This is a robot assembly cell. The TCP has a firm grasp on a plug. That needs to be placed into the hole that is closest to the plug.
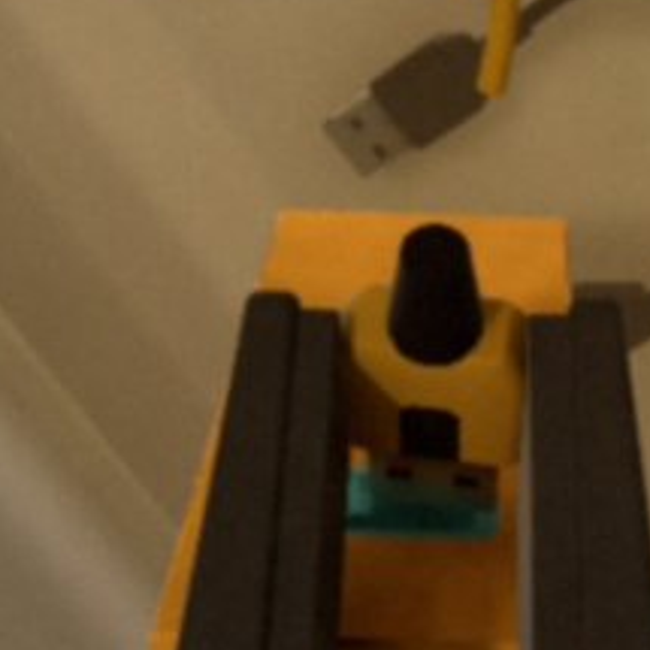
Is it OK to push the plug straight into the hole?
No. Tilt the plug's rear end 30.3 degrees away from the camera, pivoting on its leading end. Twist it 5.6 degrees counterclockwise, as seen from its rear end. Move the plug 0.5 cm left and 0.2 cm away from the camera. Then slide it straight in.
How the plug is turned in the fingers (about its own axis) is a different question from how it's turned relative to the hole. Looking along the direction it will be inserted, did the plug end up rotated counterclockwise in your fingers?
No
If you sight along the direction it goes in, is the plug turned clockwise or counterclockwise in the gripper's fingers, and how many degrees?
Clockwise, 7.0 degrees
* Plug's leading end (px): (436, 485)
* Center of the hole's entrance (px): (382, 501)
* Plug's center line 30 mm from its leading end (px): (435, 317)
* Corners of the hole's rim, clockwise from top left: (293, 471), (477, 477), (475, 532), (281, 526)
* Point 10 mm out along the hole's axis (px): (381, 411)
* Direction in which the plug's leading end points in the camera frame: [-0.03, 0.50, 0.86]
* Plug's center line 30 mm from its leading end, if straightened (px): (440, 190)
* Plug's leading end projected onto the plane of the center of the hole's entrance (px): (435, 512)
